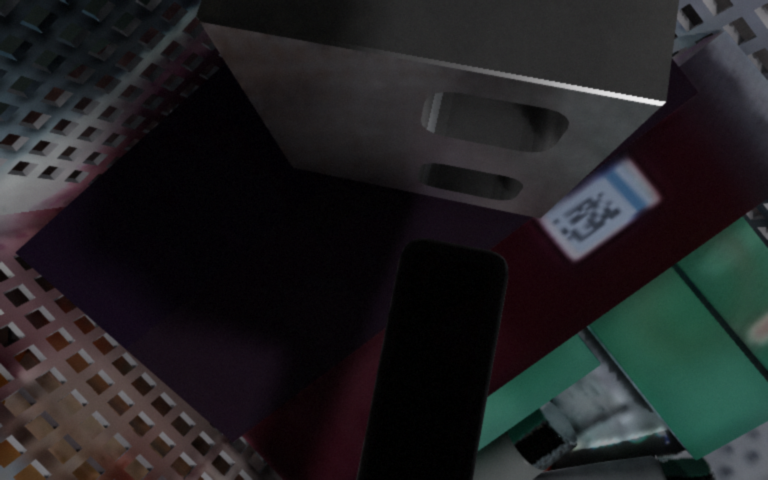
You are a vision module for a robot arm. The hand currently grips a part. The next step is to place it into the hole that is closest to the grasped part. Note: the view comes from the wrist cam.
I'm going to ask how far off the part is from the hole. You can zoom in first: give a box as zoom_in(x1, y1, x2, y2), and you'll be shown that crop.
zoom_in(270, 60, 680, 470)
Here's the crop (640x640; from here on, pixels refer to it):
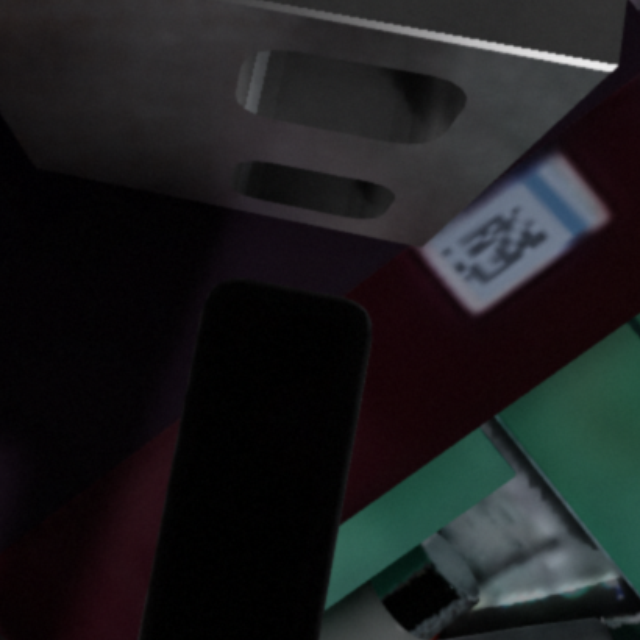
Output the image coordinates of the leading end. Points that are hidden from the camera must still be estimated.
(289, 291)
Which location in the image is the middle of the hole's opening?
(308, 191)
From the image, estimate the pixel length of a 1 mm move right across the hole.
6.6
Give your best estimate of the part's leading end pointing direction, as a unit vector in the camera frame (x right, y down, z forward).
[0.21, -0.96, 0.19]
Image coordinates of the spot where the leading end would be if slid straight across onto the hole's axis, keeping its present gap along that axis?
(286, 297)
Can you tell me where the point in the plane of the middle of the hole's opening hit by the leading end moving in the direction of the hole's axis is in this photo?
(311, 181)
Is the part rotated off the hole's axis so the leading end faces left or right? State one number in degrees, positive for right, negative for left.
-1
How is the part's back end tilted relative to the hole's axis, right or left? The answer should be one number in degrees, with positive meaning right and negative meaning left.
1
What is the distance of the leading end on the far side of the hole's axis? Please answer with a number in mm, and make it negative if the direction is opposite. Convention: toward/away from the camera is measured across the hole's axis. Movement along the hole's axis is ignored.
-4.6
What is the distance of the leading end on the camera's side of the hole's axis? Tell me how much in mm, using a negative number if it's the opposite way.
4.6
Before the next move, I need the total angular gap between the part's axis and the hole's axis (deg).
1
